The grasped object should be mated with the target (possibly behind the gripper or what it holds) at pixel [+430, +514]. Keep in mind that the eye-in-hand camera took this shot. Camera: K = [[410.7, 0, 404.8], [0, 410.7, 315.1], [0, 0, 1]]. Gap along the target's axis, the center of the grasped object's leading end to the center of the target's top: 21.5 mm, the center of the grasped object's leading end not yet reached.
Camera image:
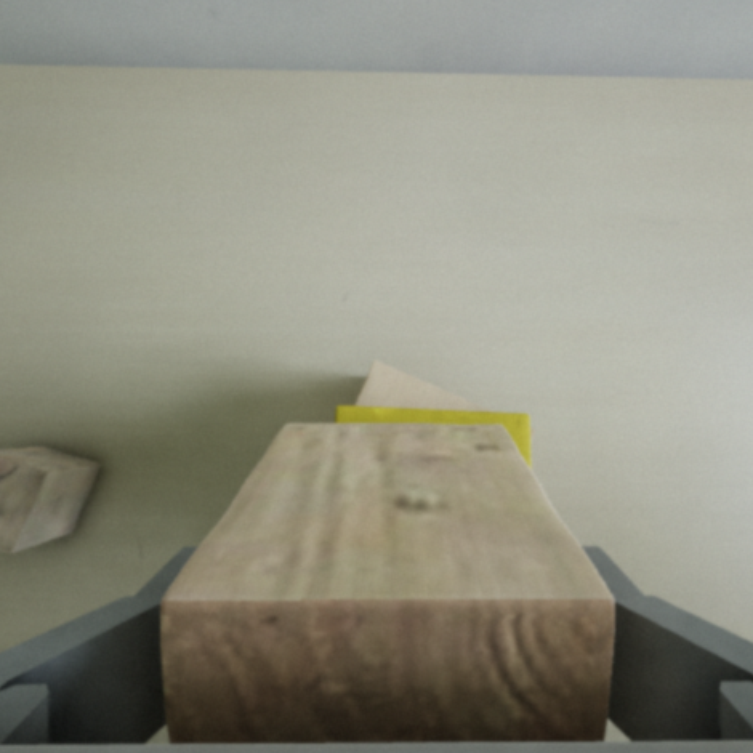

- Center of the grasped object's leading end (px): [393, 523]
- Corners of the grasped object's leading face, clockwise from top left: [285, 421], [502, 422], [494, 618], [290, 618]
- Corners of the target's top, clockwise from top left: [334, 404], [531, 412], [538, 639], [315, 631]
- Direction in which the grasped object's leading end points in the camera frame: [-0.02, -0.12, 0.99]
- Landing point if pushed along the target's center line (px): [393, 504]
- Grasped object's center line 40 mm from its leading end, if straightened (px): [393, 593]
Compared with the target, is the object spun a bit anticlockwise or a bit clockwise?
anticlockwise
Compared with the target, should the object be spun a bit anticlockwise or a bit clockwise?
clockwise
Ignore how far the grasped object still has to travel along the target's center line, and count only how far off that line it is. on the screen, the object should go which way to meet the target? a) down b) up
a
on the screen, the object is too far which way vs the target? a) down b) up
b
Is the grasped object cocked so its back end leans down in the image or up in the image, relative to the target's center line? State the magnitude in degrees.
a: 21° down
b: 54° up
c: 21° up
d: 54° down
a
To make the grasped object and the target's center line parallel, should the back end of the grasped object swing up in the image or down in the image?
Up
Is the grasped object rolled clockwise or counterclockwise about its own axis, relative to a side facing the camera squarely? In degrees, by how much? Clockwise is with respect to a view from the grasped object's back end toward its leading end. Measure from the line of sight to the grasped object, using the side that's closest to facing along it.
Counterclockwise, 1°
